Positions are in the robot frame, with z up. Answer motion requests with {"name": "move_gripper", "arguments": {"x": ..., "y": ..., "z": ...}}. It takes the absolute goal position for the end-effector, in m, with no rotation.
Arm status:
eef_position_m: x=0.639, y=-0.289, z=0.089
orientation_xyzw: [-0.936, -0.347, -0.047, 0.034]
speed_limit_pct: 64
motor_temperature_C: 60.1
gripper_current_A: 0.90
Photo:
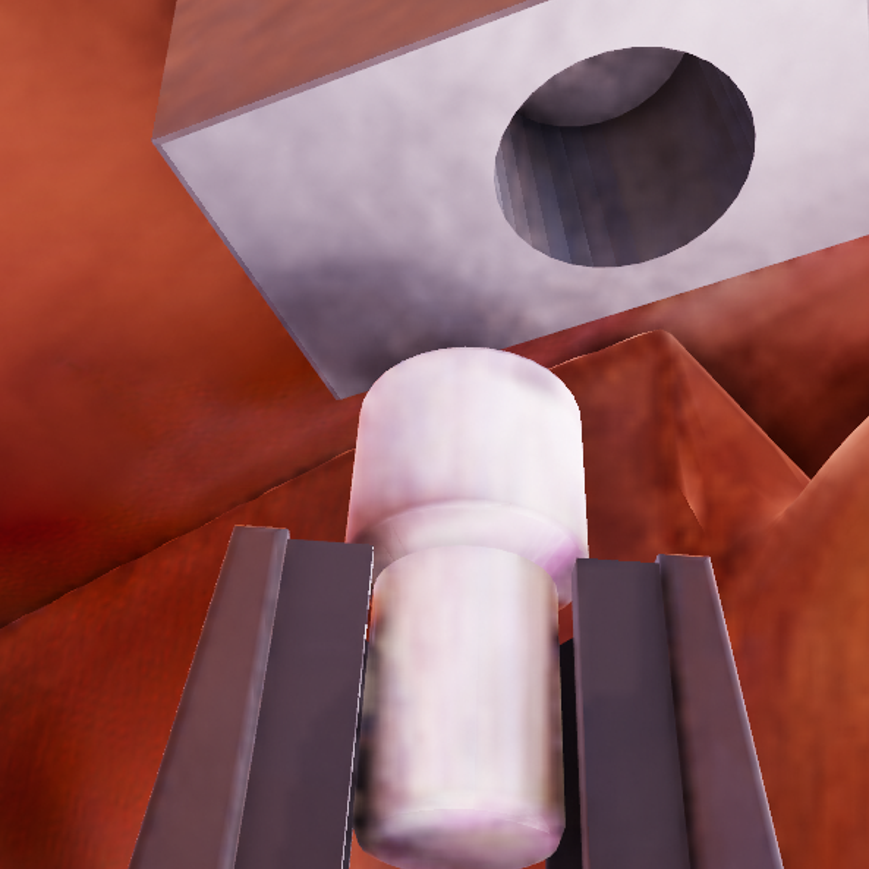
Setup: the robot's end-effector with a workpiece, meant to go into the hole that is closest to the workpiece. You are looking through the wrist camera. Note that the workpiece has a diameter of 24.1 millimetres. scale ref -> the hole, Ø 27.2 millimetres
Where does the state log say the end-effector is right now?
x=0.639, y=-0.289, z=0.089

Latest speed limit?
64%

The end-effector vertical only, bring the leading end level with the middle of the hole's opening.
{"name": "move_gripper", "arguments": {"x": 0.639, "y": -0.289, "z": 0.075}}
